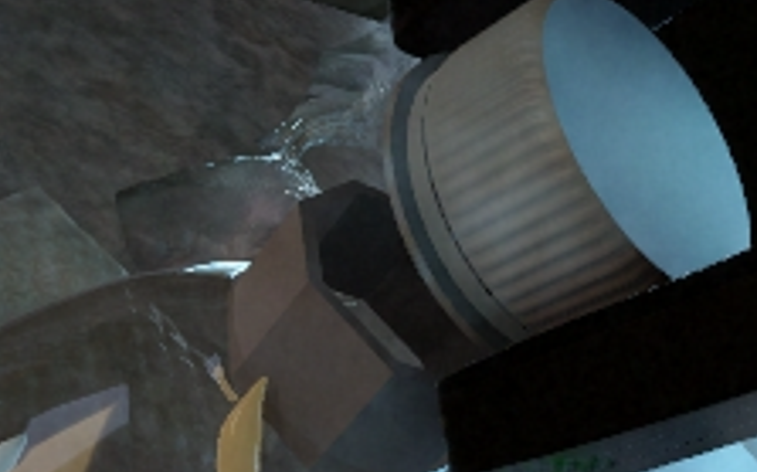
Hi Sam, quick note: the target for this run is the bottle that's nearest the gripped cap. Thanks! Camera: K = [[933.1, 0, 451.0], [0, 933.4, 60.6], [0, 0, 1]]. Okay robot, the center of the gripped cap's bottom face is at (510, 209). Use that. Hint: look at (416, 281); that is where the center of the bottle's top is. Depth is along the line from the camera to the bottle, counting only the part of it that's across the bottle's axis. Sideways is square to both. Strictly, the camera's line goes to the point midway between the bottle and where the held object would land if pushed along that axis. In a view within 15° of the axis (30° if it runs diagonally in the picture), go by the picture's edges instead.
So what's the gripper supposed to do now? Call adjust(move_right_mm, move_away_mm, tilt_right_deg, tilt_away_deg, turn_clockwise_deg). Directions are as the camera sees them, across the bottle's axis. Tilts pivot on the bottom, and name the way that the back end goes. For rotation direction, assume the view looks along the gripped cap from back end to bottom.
adjust(-2.0, -6.1, -17, 12, 0)
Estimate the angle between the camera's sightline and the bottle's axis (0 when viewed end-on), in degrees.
59.8°
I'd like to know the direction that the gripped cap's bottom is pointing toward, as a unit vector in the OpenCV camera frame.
[-0.70, 0.48, 0.53]
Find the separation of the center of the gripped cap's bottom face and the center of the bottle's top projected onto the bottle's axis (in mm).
8.2 mm
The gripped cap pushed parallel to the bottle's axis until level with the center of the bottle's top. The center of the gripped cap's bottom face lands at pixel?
(456, 271)
